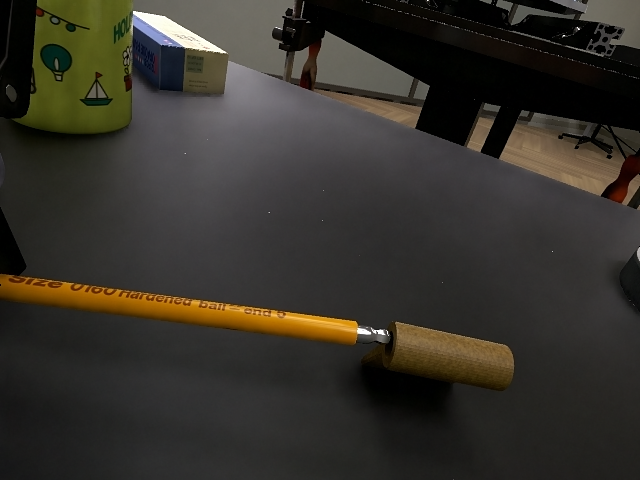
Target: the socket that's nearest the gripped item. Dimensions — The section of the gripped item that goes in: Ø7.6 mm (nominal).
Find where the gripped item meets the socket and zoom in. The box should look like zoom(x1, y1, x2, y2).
zoom(310, 290, 410, 390)
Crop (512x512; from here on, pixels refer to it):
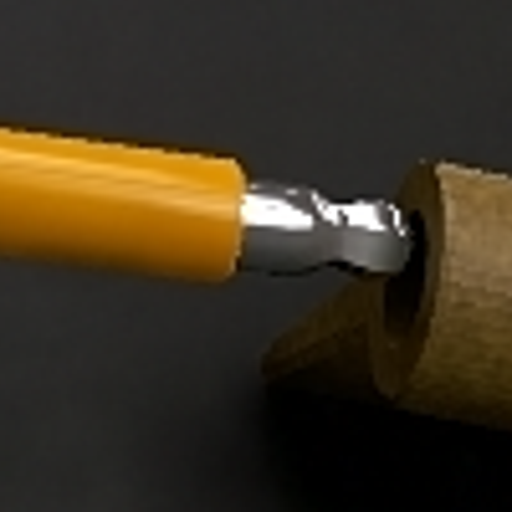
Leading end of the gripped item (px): [404, 244]
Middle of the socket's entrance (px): [405, 278]
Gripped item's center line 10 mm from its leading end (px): [250, 225]
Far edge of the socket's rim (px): [387, 273]
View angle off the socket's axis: 74 deg
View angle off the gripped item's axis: 74 deg
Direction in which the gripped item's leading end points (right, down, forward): [0.98, 0.15, 0.09]
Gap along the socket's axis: 0.1 cm
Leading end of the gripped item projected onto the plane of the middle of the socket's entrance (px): [420, 248]
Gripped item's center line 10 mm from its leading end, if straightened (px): [252, 213]
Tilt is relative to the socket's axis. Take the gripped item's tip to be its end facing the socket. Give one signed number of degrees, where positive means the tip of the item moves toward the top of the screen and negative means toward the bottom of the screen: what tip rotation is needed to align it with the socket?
-4
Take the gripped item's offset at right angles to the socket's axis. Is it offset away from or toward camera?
Toward
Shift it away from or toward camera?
Away
